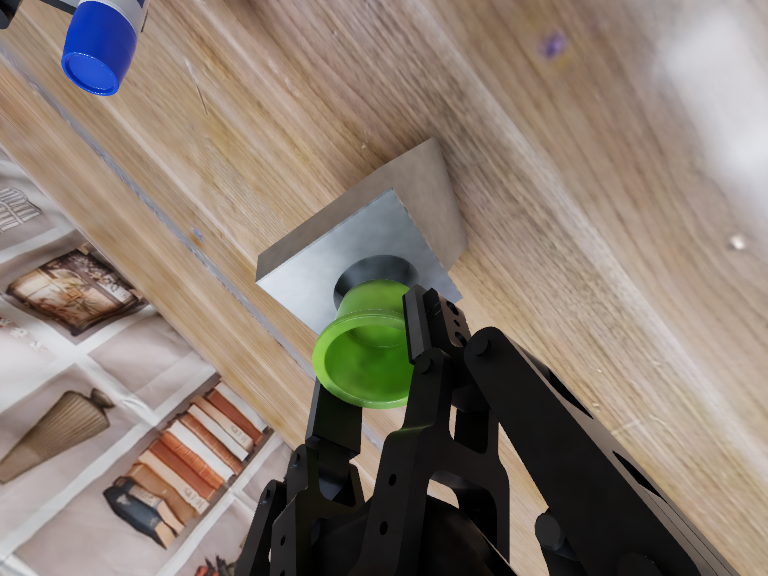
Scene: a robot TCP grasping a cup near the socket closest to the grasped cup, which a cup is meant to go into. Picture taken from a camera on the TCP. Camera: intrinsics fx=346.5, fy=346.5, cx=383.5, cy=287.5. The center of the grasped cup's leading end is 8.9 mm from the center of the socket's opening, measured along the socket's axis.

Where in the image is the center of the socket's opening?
(378, 293)

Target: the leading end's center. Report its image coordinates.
(381, 314)

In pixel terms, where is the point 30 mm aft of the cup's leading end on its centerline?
(377, 358)

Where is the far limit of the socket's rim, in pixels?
(388, 323)

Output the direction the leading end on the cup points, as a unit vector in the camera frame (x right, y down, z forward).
[0.05, -0.54, 0.84]

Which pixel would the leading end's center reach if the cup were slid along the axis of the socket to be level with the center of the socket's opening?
(377, 302)

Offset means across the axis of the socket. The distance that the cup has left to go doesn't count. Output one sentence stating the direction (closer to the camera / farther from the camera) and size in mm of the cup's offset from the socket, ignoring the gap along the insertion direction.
The cup is 5.5 mm farther from the camera.

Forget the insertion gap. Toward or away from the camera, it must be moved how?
Toward the camera

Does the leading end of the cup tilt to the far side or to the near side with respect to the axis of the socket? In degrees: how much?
Far side, 8°

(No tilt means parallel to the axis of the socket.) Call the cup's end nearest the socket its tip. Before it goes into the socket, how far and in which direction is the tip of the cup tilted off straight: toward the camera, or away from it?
8° away from the camera

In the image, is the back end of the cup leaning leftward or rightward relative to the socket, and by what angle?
Leftward, 14°

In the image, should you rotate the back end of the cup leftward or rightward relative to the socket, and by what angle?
Rightward, 14°
